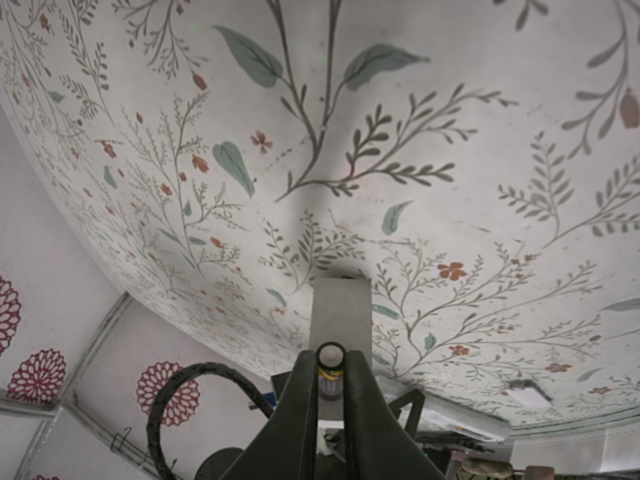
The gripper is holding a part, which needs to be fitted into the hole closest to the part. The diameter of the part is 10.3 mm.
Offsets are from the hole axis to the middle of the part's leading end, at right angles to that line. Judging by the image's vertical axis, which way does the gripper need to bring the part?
Up

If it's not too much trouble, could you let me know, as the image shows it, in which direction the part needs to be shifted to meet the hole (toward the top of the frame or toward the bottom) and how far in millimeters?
Toward the top of the frame, 2 mm
